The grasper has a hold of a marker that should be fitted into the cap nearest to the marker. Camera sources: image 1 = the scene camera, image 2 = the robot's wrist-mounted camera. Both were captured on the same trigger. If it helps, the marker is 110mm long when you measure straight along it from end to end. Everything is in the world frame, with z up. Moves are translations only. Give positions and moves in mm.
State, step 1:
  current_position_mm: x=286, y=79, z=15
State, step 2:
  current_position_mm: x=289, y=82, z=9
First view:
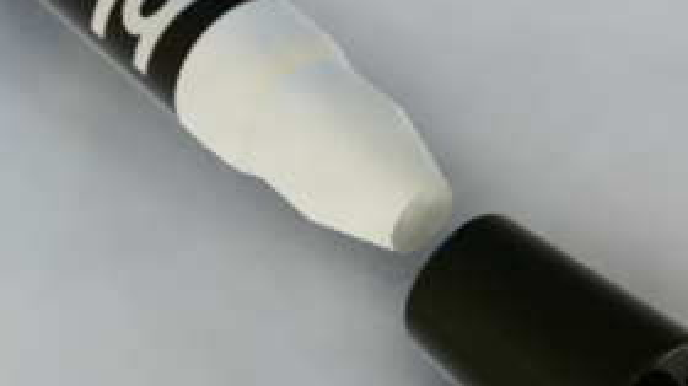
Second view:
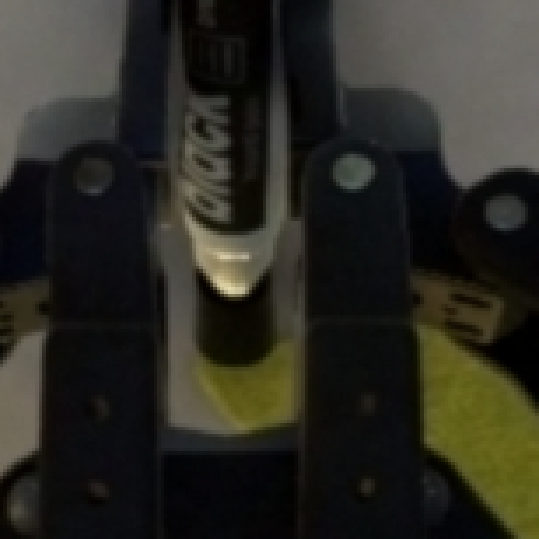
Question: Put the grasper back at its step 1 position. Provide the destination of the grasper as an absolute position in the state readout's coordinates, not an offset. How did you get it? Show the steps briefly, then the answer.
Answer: Now at x=289, y=82, z=9
Move by x=-3, y=-3, z=6
x: 289 - 3 = 286
y: 82 - 3 = 79
z: 9 + 6 = 15
Final answer: x=286, y=79, z=15
